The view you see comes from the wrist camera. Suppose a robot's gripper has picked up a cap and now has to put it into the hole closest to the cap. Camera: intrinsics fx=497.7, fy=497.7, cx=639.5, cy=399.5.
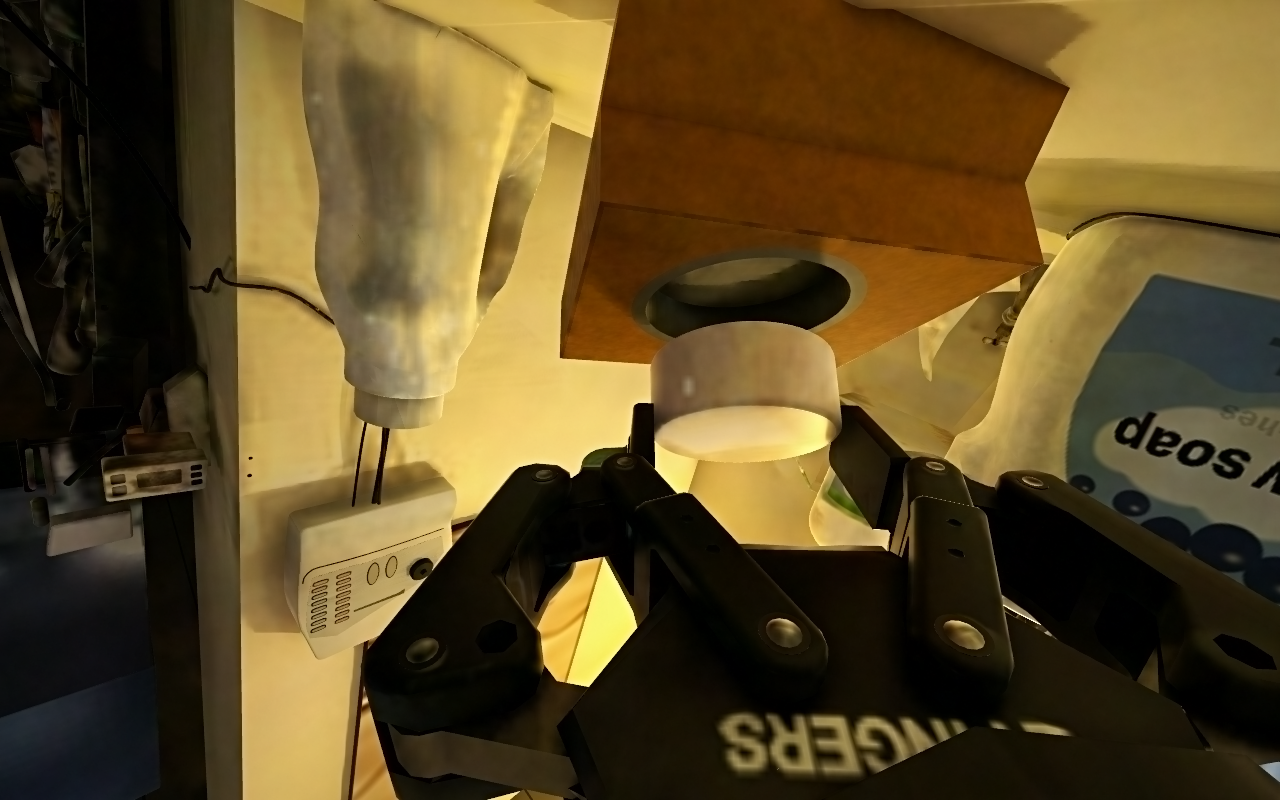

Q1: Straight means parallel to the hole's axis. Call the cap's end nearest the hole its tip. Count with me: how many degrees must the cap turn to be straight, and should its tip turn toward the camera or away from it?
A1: 8 degrees, toward the camera.
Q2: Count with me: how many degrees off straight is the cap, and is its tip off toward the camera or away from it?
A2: 8 degrees, away from the camera.
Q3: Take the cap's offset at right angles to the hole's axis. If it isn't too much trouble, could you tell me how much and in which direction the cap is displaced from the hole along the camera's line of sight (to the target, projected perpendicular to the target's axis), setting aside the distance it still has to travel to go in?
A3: 12.1 mm away from the camera
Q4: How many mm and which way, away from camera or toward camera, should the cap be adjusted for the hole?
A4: 12.1 mm toward the camera.
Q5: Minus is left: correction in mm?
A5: 3.0 mm
